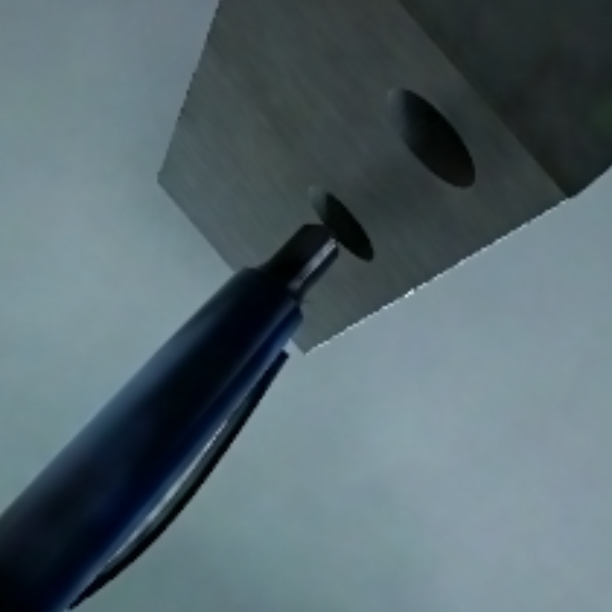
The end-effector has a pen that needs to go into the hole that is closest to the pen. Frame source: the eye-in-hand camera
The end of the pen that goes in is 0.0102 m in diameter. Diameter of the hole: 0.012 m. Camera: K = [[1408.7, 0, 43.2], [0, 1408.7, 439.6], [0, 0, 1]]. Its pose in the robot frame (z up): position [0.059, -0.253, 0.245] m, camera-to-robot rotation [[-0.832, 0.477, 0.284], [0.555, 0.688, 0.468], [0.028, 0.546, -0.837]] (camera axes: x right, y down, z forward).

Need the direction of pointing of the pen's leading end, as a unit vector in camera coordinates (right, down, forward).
[0.66, -0.73, 0.18]

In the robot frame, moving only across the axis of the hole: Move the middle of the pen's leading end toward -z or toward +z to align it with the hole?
-z

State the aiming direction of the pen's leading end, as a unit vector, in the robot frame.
[-0.85, -0.05, -0.53]

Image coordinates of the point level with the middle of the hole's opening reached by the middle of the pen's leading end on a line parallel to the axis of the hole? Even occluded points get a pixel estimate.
x=346, y=216

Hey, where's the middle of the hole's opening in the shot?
x=340, y=223

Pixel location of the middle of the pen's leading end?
x=327, y=232

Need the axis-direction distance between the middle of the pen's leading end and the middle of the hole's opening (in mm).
3.0

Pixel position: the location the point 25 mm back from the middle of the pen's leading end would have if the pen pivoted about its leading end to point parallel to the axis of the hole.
x=170, y=364

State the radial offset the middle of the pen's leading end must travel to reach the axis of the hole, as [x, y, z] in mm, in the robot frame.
[1.1, 2.0, -3.0]

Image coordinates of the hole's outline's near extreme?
x=352, y=214

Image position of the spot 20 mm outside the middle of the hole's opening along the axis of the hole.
x=218, y=326

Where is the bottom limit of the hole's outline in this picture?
x=372, y=260

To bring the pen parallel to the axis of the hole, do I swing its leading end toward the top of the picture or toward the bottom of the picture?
Down

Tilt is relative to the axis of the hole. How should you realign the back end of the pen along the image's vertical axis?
Tilt it up

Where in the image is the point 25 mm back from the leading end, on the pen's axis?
x=195, y=380

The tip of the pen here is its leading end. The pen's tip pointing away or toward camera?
away

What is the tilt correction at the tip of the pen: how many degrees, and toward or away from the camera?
8° toward the camera

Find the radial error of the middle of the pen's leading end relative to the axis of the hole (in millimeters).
3.8
